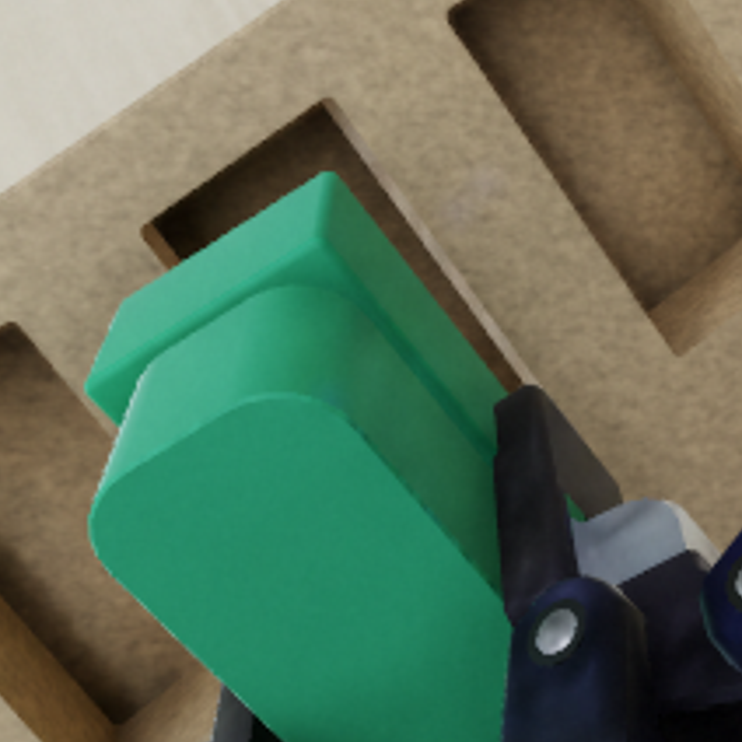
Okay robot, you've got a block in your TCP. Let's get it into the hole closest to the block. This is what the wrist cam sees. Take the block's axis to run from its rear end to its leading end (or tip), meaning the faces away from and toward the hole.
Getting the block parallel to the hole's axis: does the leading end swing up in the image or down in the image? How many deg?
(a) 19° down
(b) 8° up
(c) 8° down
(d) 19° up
a

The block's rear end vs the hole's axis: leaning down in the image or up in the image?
down

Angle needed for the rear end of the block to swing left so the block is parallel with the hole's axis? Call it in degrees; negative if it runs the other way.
-9

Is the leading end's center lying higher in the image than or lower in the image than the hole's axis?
lower

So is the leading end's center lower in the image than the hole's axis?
yes

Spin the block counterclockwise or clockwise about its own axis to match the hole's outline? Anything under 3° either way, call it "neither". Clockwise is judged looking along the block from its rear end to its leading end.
neither

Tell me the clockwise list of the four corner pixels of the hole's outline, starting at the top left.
(135, 230), (330, 92), (578, 438), (404, 576)

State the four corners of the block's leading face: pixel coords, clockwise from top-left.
(114, 304), (331, 165), (609, 521), (414, 630)

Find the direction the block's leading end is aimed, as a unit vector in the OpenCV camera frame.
[-0.08, -0.40, 0.91]

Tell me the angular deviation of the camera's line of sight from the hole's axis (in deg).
14°

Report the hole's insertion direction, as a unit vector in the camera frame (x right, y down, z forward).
[-0.25, -0.07, 0.97]

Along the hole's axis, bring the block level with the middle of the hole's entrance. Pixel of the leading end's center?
(356, 381)

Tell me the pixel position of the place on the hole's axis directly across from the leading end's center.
(390, 373)
